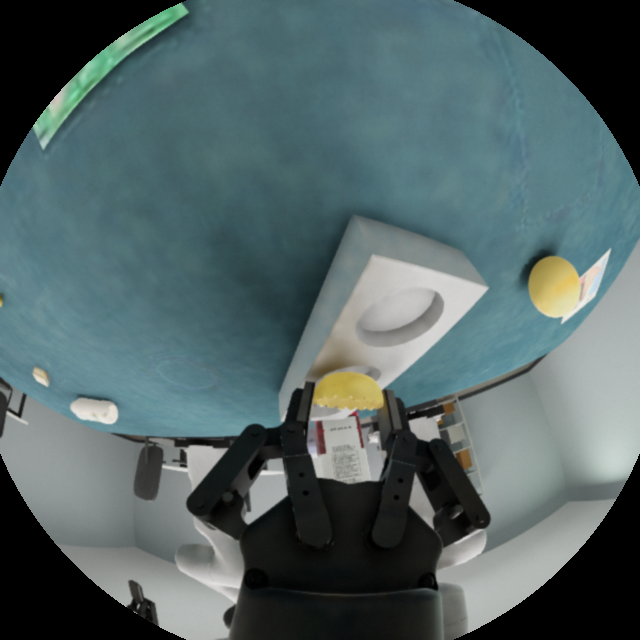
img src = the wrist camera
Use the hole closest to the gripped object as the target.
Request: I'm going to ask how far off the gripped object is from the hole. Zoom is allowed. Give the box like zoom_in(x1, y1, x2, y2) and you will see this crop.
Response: zoom_in(280, 310, 410, 440)
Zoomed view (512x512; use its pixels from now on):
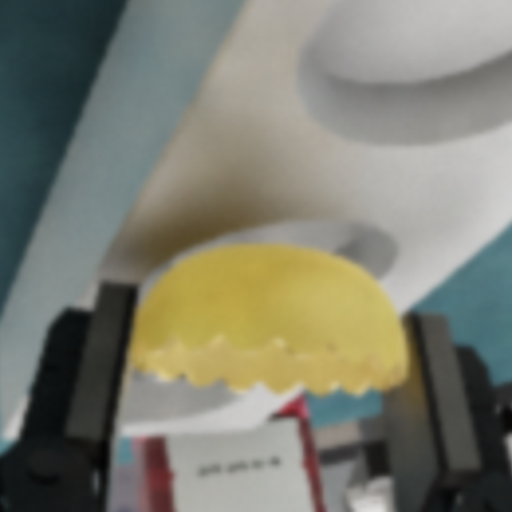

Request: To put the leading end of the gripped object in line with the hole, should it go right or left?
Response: Left

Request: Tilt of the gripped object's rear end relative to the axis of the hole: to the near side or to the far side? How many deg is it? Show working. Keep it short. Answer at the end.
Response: If it were straight, the gripped object would be seen about 67° from end-on
It's seen about 75° from end-on
Its rear end leans 75 - 67 = 8° to the far side, so its leading end points to the near side
So: Far side, 8°

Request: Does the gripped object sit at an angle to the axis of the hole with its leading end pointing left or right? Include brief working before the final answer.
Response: Leading end at (275, 263)
10 mm back along its center line: (270, 319)
If it were straight, that would be at (286, 316)
The difference has a component of 15.5 px left
At about 5.91 px/mm, that's 15.5 / 5.91 = 2.6 mm
Its rear end leans asin(2.6 / 10) = 15° that way, so its leading end points right
So: Right

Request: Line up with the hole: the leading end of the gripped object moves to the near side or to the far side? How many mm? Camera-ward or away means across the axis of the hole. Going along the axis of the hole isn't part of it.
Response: Far side, 16.4 mm
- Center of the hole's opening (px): (270, 281)
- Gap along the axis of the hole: 3.5 mm
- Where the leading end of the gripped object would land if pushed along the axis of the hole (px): (271, 245)
